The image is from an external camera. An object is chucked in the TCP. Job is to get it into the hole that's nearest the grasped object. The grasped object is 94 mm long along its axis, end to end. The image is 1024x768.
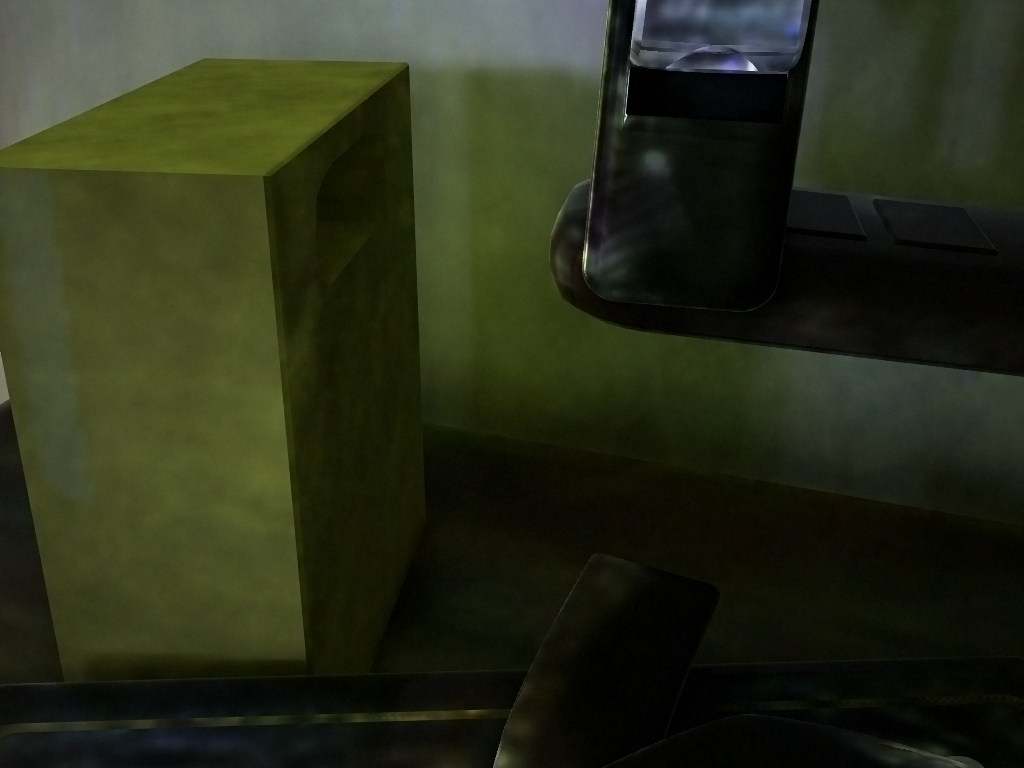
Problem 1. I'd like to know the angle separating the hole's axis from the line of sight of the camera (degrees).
75°
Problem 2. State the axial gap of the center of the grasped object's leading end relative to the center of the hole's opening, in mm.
29.1 mm
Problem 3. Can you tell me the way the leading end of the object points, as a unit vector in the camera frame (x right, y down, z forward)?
[-0.99, -0.12, 0.09]
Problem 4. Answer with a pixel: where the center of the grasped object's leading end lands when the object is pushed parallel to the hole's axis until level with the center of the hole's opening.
(336, 226)
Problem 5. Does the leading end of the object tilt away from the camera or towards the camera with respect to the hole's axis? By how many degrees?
towards, 1°
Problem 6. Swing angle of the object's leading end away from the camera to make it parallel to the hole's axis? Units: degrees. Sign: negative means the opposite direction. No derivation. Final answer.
+1
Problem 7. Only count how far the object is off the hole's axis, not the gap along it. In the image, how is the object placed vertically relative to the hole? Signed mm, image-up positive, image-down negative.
-3.6 mm
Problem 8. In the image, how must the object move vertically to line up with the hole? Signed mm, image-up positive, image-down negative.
+3.6 mm
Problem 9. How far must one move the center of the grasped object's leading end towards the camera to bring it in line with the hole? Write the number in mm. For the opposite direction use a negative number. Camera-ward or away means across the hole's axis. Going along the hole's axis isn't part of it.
-9.0
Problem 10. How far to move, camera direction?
9.0 mm away from the camera.
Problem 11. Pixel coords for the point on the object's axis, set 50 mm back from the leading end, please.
(944, 278)
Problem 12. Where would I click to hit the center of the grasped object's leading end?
(553, 234)
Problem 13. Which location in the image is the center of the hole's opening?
(353, 200)
